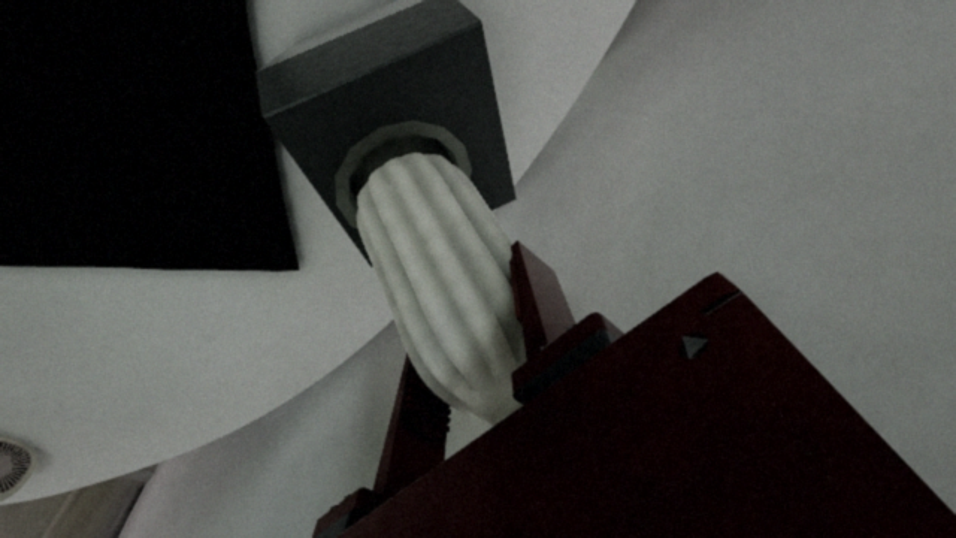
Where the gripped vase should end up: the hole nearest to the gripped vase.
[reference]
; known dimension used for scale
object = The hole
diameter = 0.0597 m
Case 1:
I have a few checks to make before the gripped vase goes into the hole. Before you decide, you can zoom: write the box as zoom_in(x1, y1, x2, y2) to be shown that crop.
zoom_in(280, 90, 650, 460)
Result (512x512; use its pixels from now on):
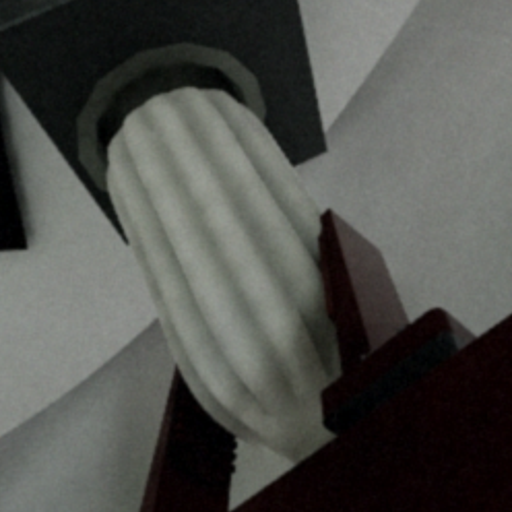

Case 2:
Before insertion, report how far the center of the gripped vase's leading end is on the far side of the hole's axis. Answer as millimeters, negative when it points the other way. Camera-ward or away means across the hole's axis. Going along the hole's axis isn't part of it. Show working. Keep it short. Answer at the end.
Leading end at (174, 137), hole at (176, 134)
Gap along the axis ≈ 6.9 mm
Pushed straight in, it lands at (169, 126)
Its miss has a component of 10.1 px closer to the camera
Scale that way ≈ 2.18 px/mm
Offset = 10.1 / 2.18 = 4.6 mm
Answer: -4.6

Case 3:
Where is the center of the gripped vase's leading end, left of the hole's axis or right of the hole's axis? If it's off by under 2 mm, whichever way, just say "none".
none

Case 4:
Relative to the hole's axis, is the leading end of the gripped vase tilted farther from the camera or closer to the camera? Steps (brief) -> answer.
Leading end at (174, 137)
50 mm back along its center line: (230, 241)
If it were straight, that would be at (219, 230)
The difference has a component of 16.7 px farther from the camera
At about 2.05 px/mm, that's 16.7 / 2.05 = 8.1 mm
Its tail end leans asin(8.1 / 50) = 9° that way, so its leading end points closer to the camera
Answer: closer
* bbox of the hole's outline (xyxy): [96, 62, 249, 194]
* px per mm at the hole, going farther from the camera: 2.1
